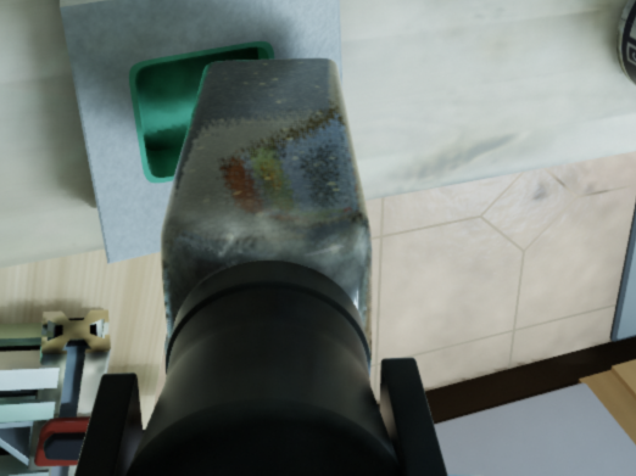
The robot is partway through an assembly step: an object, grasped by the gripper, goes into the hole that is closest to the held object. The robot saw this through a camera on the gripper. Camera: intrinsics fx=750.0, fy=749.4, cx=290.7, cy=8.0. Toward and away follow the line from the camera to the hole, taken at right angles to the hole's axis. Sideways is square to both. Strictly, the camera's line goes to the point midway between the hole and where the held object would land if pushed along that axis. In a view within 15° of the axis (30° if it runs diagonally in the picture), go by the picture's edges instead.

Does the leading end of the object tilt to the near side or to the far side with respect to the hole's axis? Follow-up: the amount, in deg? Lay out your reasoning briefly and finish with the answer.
Leading end at [272, 116]
50 mm back along its center line: [271, 180]
If it were straight, that would be at [310, 186]
The difference has a component of 19.2 px to the near side
At about 2.39 px/mm, that's 19.2 / 2.39 = 8.0 mm
Its back end leans asin(8.0 / 50) = 9° that way, so its leading end points to the far side
Final answer: Far side, 9 degrees

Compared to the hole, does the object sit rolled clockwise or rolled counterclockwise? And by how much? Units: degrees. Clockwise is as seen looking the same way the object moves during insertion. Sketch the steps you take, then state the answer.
Across its leading end, its midline runs from [207, 119] to [337, 114]
Matched to the hole, that would run from [207, 121] to [337, 112]
So it's rolled about 2° clockwise
Final answer: Clockwise, 2 degrees

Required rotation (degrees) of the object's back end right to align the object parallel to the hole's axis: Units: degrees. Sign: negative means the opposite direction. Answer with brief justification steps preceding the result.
Leading end at [272, 116]
50 mm back along its center line: [271, 180]
If it were straight, that would be at [310, 186]
The difference has a component of 33.3 px left
At about 2.96 px/mm, that's 33.3 / 2.96 = 11.2 mm
Its back end leans asin(11.2 / 50) = 13° that way, so its leading end points right
Final answer: +13
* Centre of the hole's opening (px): [208, 113]
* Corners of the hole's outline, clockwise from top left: [132, 67], [268, 44], [276, 154], [150, 181]
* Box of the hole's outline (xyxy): [132, 44, 276, 181]
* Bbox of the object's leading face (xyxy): [203, 55, 338, 175]
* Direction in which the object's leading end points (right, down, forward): [-0.01, -0.29, 0.96]
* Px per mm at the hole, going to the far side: 2.1
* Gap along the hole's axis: 12.8 mm
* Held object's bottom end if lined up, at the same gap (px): [214, 128]
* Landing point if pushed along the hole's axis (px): [264, 102]
